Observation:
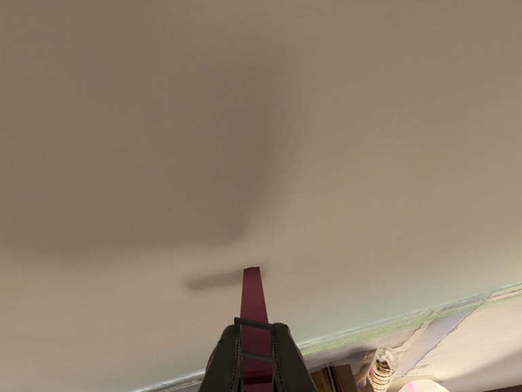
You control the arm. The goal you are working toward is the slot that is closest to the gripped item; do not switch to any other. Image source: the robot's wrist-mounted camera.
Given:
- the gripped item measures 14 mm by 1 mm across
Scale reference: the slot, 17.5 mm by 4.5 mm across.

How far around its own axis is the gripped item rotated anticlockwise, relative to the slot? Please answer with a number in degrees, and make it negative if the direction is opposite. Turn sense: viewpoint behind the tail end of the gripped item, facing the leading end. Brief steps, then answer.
Across its leading end, its midline runs from (237, 353) to (275, 361)
Matched to the slot, that would run from (236, 359) to (276, 356)
So it's rolled about 16° clockwise
Final answer: -16

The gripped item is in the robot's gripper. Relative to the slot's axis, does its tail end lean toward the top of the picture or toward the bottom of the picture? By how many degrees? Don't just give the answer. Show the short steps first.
Leading end at (256, 357)
10 mm back along its center line: (255, 339)
If it were straight, that would be at (256, 349)
The difference has a component of 10.4 px toward the top of the picture
At about 3.36 px/mm, that's 10.4 / 3.36 = 3.1 mm
Its tail end leans asin(3.1 / 10) = 18° that way, so its leading end points toward the bottom of the picture
Final answer: 18° up

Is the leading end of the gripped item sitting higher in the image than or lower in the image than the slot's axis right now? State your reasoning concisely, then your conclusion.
Leading end at (256, 357), slot at (256, 377)
Gap along the axis ≈ 22.2 mm
Pushed straight in, it lands at (256, 371)
Its miss has a component of 5.5 px toward the top of the picture
Scale that way ≈ 2.89 px/mm
Offset = 5.5 / 2.89 = 1.9 mm
Final answer: Higher

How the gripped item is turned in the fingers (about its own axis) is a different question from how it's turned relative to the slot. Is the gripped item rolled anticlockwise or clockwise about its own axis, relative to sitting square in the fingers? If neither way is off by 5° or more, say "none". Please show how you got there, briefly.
Across its leading end, its midline runs from (237, 353) to (275, 361)
Square in the fingers, that would run from (236, 358) to (276, 356)
So it's rolled about 14° clockwise
Final answer: Clockwise
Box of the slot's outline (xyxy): [234, 369, 278, 385]
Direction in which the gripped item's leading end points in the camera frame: [0.01, 0.88, 0.47]
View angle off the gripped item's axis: 31°
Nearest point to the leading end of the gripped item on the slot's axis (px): (255, 363)
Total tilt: 18°
